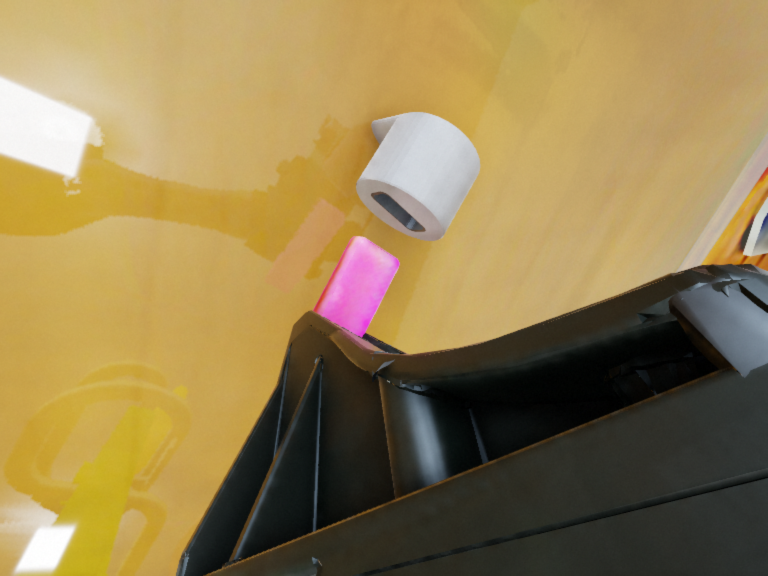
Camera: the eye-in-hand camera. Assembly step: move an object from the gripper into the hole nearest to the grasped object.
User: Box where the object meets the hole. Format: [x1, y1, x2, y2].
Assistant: [290, 160, 510, 380]
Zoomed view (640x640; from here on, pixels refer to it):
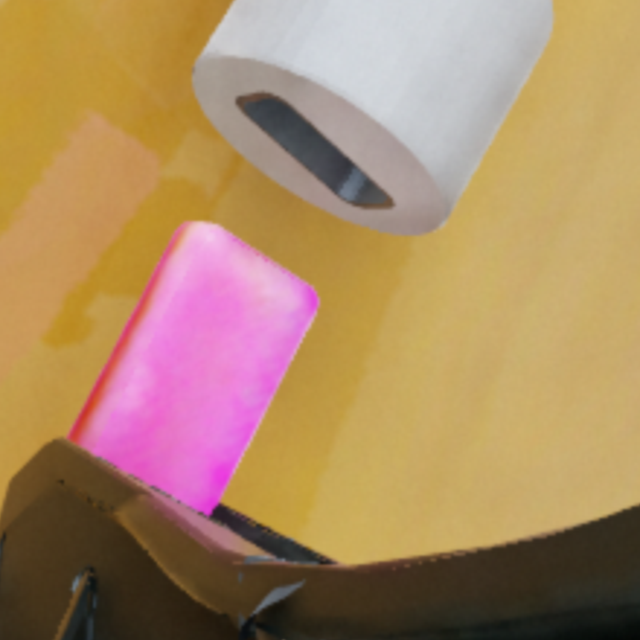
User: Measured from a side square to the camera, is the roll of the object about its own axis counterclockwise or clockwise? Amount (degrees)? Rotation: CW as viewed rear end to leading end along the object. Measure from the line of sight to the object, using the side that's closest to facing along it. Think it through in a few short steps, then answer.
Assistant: Across its leading end, its midline runs from [196, 215] to [311, 290]
Square to the camera, that would run from [187, 218] to [324, 290]
So it's rolled about 28° clockwise
=> Clockwise, 28°
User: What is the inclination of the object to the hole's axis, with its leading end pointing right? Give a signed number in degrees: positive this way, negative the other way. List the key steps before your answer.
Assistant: Leading end at [256, 254]
30 mm back along its center line: [159, 440]
If it were straight, that would be at [148, 434]
The difference has a component of 12.3 px right
At about 7.11 px/mm, that's 12.3 / 7.11 = 1.7 mm
Its rear end leans asin(1.7 / 30) = 3° that way, so its leading end points left
=> -3
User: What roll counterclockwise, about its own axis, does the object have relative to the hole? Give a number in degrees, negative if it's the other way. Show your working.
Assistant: Across its leading end, its midline runs from [196, 215] to [311, 290]
Matched to the hole, that would run from [195, 215] to [312, 290]
So it's rolled about 2° clockwise
=> -2
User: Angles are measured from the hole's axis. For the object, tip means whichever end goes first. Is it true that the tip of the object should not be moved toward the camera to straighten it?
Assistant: Yes
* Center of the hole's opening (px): [316, 154]
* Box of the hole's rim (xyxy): [236, 95, 394, 203]
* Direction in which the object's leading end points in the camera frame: [0.46, -0.89, 0.06]
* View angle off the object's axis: 80°
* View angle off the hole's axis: 69°
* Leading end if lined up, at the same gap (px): [258, 250]
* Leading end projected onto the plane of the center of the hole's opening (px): [312, 161]
